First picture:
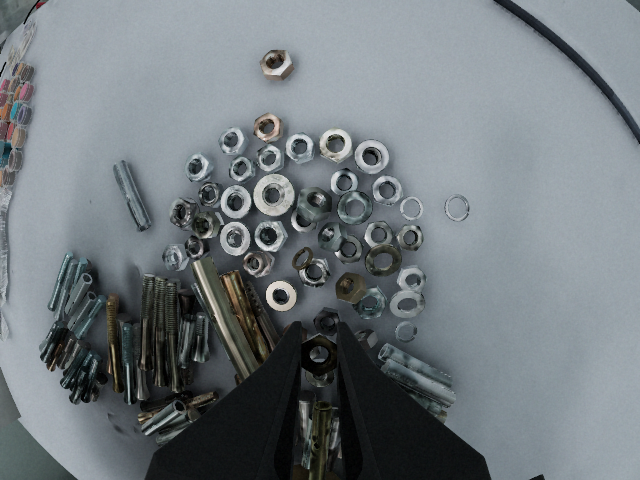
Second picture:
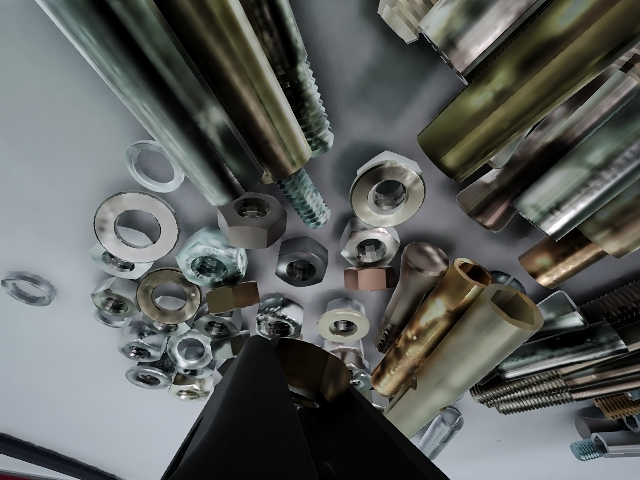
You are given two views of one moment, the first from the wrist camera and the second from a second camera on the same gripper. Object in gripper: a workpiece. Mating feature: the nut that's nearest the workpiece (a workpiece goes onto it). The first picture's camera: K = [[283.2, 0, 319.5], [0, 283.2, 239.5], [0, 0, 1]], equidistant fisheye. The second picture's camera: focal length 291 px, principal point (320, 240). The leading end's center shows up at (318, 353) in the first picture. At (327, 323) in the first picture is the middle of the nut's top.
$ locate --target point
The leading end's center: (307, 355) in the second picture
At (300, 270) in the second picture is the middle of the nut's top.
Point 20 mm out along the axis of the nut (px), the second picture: (295, 341)
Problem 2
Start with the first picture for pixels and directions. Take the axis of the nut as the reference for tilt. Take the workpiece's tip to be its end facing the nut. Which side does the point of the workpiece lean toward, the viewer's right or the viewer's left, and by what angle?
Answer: The viewer's left, 4°
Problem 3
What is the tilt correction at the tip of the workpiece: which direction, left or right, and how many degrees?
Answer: Right, 4°
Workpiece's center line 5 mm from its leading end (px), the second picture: (297, 383)
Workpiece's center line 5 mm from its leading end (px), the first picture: (319, 355)
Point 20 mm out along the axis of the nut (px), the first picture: (322, 340)
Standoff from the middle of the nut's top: 24.4 mm
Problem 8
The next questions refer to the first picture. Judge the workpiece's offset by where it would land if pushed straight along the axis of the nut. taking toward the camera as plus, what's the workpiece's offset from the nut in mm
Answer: -3.7 mm
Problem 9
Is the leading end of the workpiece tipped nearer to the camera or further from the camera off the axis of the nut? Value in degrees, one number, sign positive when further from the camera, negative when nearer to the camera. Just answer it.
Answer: 19
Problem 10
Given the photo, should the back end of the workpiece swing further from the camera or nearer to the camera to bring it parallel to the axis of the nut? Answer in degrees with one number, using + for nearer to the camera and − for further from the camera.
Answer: -19
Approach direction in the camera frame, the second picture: [0.01, -0.63, 0.78]
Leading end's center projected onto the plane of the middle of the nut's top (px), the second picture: (311, 263)
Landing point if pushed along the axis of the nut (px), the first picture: (325, 330)
